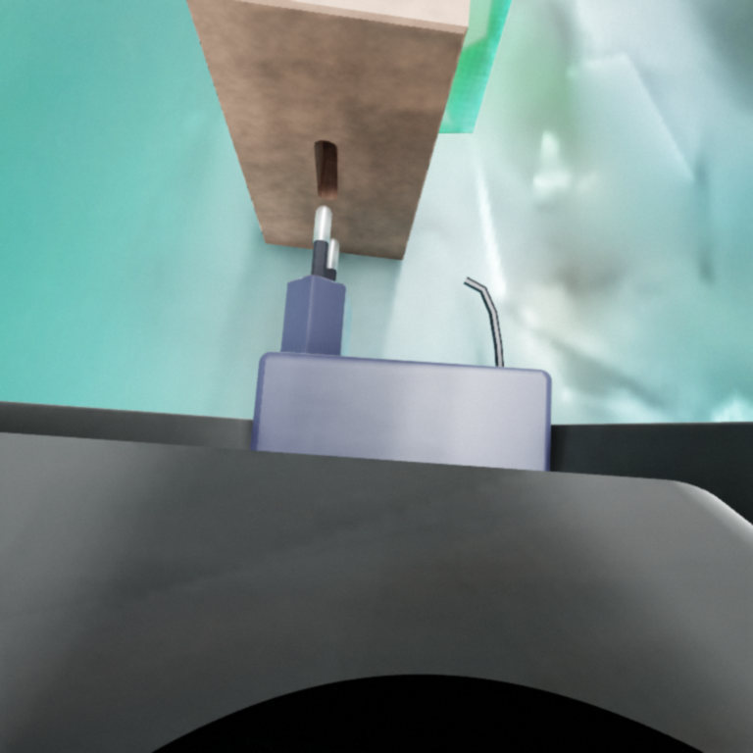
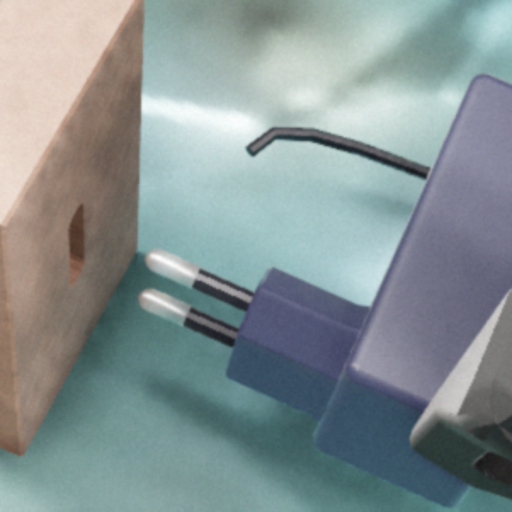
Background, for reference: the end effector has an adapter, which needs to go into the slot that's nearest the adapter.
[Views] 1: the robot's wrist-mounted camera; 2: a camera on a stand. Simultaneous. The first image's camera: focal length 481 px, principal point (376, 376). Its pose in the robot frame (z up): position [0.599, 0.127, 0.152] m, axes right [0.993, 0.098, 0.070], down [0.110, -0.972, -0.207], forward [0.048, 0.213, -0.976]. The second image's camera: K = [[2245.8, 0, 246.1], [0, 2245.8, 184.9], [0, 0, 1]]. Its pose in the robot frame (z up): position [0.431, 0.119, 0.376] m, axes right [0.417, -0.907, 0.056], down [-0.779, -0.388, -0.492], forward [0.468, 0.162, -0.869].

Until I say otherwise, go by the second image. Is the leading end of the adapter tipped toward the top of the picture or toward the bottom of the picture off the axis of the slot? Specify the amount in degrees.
0°

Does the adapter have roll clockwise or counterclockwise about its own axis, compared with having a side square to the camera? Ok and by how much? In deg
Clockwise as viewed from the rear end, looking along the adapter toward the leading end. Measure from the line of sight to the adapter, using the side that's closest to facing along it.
20° clockwise

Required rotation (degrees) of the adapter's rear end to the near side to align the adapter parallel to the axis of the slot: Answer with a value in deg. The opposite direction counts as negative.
5

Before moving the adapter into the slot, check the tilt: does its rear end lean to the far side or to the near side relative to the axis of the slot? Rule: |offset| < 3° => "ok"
far side

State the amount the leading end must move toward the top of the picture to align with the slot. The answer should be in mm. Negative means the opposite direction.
0

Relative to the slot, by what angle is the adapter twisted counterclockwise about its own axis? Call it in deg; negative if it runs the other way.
5

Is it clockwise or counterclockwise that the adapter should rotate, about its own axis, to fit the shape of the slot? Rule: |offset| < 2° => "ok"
clockwise

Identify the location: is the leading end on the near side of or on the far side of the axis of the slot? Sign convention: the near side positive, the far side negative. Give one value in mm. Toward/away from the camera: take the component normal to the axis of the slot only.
-5
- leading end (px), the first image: (329, 224)
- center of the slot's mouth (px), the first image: (326, 173)
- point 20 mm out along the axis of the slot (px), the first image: (316, 245)
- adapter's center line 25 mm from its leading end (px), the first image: (320, 319)
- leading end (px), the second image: (143, 275)
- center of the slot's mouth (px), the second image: (76, 245)
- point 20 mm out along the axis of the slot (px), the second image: (184, 293)
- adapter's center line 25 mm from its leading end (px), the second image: (278, 336)
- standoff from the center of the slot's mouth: 12 mm
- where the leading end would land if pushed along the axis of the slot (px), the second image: (81, 248)
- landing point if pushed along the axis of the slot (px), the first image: (334, 184)

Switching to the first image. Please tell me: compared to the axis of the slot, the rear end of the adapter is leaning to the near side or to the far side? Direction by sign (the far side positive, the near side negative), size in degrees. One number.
5

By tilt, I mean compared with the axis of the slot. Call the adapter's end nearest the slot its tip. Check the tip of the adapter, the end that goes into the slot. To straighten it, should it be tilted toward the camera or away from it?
Away from it
